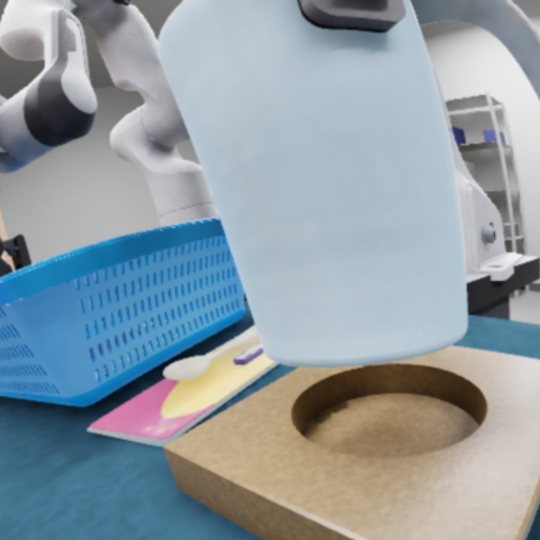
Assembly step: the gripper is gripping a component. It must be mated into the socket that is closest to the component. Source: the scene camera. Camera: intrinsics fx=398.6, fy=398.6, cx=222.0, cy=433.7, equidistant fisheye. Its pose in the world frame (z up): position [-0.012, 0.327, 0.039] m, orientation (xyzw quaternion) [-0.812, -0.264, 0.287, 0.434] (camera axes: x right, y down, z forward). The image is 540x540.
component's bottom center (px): (365, 339)
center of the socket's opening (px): (388, 400)
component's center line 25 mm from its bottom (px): (351, 258)
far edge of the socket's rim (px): (384, 364)
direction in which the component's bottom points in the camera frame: [0.23, 0.90, 0.37]
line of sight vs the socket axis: 64 degrees
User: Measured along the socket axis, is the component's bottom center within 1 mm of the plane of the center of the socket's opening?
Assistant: no
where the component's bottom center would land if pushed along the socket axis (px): (372, 414)
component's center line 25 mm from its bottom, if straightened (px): (354, 258)
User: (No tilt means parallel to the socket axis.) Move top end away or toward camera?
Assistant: toward
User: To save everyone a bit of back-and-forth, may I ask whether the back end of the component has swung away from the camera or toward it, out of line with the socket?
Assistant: Away
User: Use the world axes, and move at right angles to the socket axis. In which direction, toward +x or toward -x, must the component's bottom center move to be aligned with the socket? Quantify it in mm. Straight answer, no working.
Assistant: 1.2 mm +x
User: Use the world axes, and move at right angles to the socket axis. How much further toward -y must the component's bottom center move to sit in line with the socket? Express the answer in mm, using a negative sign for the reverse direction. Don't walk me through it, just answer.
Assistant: -11.3
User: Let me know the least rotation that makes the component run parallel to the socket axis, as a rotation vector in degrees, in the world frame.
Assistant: [4, 4, 0]
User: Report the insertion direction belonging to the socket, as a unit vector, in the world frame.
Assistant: [0.00, 0.00, -1.00]
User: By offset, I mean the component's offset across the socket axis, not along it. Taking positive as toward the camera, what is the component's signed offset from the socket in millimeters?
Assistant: +9.7 mm
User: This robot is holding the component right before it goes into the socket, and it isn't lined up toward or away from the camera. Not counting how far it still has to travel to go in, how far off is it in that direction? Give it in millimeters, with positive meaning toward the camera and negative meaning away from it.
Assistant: +9.7 mm
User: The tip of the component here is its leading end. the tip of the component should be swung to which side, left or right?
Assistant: left
